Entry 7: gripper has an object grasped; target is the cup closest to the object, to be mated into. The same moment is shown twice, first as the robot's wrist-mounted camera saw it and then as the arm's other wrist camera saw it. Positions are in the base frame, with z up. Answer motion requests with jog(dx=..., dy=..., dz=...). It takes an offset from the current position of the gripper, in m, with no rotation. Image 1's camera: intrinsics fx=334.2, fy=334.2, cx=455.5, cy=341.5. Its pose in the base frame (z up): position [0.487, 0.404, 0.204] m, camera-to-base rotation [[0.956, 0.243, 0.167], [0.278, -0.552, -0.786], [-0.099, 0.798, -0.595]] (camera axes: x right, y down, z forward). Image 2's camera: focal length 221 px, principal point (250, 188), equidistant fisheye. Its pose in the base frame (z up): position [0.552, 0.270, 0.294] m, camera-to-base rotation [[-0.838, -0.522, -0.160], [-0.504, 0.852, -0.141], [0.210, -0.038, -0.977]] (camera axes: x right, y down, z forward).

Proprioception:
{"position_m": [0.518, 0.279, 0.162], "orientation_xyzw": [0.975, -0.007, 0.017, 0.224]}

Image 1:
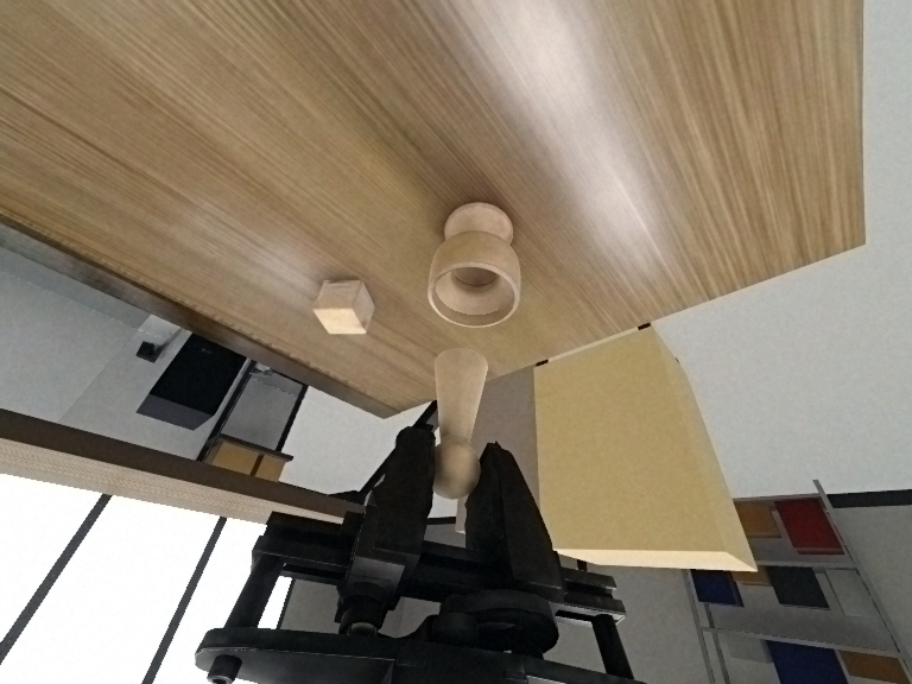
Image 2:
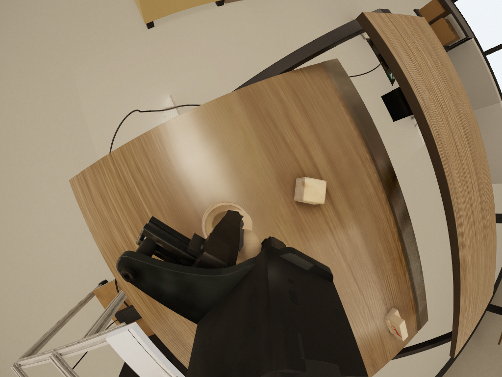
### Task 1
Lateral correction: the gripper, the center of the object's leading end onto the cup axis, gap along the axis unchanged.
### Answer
jog(dx=0.001, dy=0.008, dz=0.000)
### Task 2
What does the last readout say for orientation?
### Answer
[0.975, -0.007, 0.017, 0.224]
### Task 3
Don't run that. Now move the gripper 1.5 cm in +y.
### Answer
jog(dx=0.000, dy=0.015, dz=0.000)
